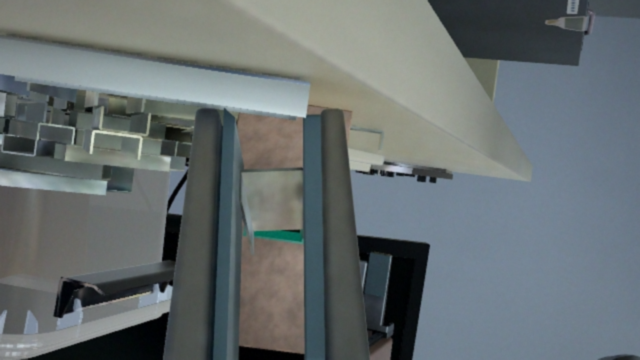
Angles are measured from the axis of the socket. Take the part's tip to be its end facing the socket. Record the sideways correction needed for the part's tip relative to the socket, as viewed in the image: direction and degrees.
Left, 1.7°
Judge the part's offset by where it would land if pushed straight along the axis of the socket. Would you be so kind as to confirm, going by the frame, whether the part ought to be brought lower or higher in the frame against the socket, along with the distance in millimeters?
Higher, 2.8 mm
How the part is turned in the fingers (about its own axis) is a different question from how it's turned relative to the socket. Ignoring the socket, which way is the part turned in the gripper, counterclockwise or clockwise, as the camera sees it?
It's turned counterclockwise in the gripper.
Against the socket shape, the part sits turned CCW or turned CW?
CCW
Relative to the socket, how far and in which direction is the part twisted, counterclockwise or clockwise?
It's twisted 9.9° counterclockwise.
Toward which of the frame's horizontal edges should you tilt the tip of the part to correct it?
Toward the top edge
